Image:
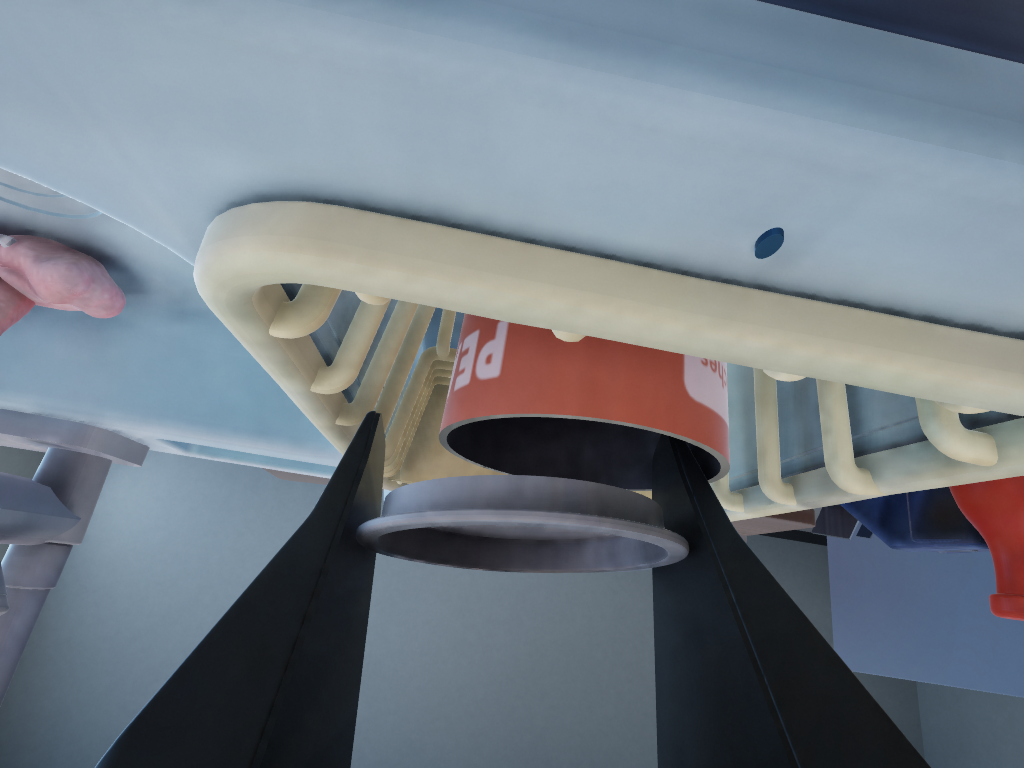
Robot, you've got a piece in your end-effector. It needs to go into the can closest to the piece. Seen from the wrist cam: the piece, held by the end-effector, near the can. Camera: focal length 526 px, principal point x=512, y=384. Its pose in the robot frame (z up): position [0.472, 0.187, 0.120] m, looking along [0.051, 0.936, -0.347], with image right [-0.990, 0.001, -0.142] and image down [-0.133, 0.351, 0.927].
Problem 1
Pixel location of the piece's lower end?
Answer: x=522, y=512
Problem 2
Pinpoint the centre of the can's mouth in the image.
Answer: x=578, y=458
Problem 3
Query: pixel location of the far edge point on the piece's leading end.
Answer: x=525, y=536
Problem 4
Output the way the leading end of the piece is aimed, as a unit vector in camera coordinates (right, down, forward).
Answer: [0.04, -0.90, 0.44]
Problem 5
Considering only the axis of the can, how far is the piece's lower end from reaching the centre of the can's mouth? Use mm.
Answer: 13.3 mm
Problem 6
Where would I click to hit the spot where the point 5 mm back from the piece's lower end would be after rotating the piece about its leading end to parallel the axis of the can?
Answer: x=519, y=536
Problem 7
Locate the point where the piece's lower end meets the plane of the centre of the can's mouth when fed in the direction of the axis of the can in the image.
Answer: x=530, y=452
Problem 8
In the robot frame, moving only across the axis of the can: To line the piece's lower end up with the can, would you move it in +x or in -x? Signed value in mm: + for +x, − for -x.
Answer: -10.7
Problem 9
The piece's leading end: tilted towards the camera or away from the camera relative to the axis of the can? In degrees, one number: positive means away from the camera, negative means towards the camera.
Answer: 5.2
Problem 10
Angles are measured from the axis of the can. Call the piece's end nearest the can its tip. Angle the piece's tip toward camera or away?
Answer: toward
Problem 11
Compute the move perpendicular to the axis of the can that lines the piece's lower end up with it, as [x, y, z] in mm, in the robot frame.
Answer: [-10.7, 0.0, 0.0]
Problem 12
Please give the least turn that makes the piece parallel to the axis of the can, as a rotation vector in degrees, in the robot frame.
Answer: [-5, 6, 0]
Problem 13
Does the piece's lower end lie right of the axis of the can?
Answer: No
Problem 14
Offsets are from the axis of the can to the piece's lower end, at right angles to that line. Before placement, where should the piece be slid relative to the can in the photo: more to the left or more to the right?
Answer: It should be slid more to the right.
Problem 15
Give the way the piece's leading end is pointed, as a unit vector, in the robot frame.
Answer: [0.10, 0.09, -0.99]
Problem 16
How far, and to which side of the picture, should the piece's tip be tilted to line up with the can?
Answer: 5.8° to the right
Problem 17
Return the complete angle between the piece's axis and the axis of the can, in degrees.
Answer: 7.8 degrees
